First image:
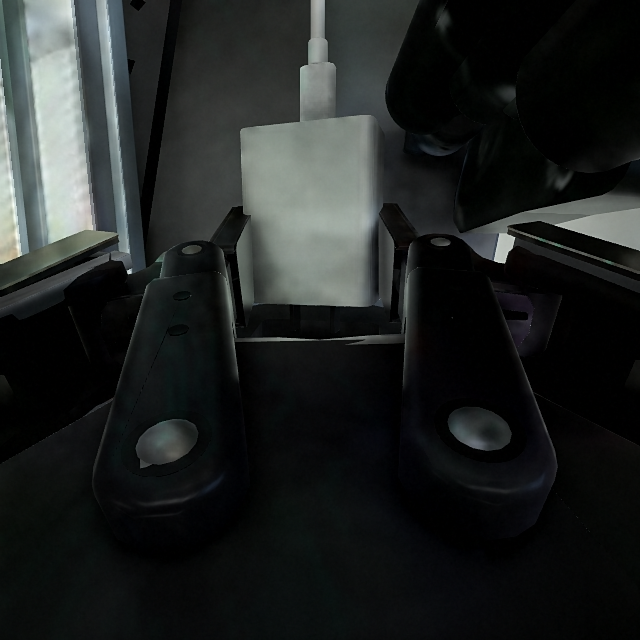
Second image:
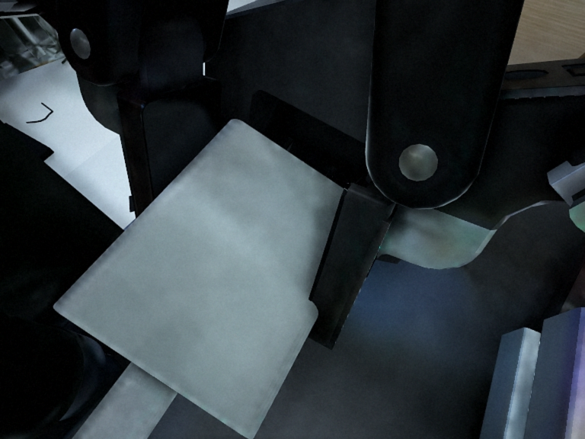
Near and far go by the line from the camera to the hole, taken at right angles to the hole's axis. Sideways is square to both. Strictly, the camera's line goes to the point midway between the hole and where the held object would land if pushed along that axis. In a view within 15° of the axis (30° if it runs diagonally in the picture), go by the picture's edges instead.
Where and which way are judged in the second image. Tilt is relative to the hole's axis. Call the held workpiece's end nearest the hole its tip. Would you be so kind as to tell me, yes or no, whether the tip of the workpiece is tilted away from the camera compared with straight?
No

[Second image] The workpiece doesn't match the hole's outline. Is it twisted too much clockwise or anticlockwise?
clockwise

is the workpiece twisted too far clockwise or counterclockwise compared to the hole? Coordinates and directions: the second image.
clockwise

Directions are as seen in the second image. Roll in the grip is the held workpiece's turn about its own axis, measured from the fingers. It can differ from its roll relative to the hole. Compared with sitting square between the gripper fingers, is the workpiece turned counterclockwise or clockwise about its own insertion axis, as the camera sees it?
Clockwise

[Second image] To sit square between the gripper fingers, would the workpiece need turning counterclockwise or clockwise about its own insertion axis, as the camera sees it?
Counterclockwise
